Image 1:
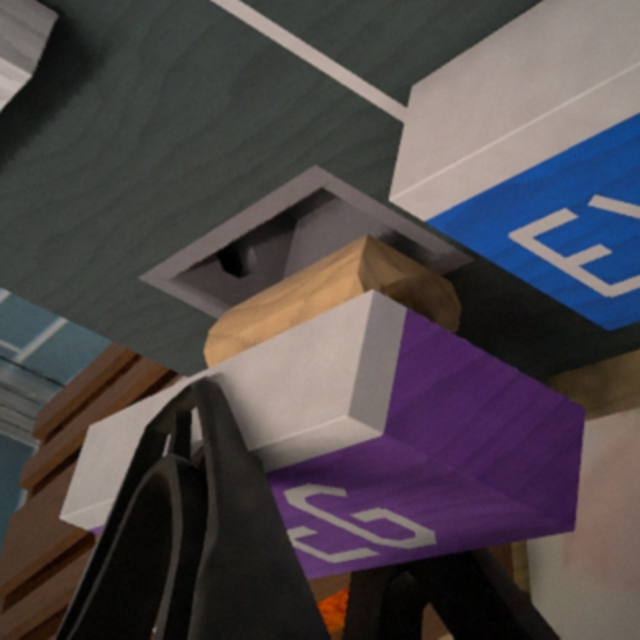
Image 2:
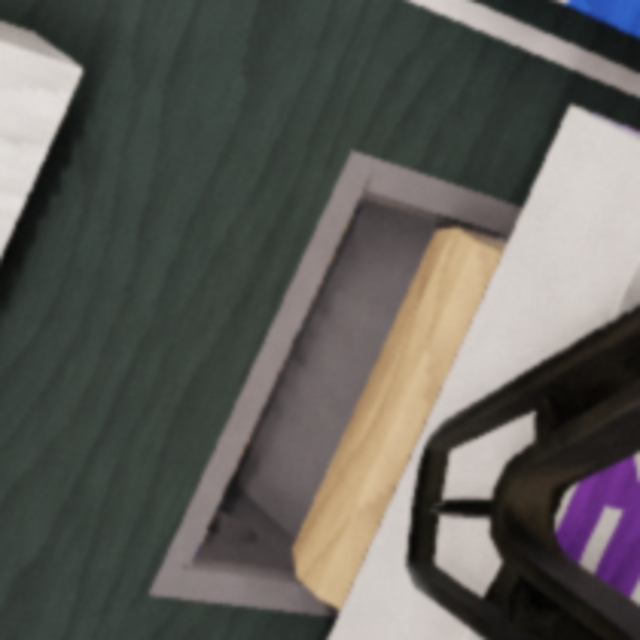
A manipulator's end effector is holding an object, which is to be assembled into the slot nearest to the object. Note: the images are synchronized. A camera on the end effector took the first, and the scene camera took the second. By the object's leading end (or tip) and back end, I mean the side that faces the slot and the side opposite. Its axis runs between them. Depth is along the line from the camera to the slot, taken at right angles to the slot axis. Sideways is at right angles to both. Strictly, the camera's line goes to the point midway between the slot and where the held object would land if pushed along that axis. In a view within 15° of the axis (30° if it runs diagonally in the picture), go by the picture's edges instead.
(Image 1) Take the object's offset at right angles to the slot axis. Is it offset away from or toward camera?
Away
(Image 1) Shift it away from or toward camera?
Toward
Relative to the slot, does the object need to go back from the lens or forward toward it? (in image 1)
Forward toward the lens, 1.7 mm.
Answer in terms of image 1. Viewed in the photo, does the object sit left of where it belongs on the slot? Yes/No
No
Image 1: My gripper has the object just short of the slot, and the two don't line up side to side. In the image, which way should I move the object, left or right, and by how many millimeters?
Left, 6.7 mm
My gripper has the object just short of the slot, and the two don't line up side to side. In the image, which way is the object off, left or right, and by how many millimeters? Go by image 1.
Right, 6.7 mm
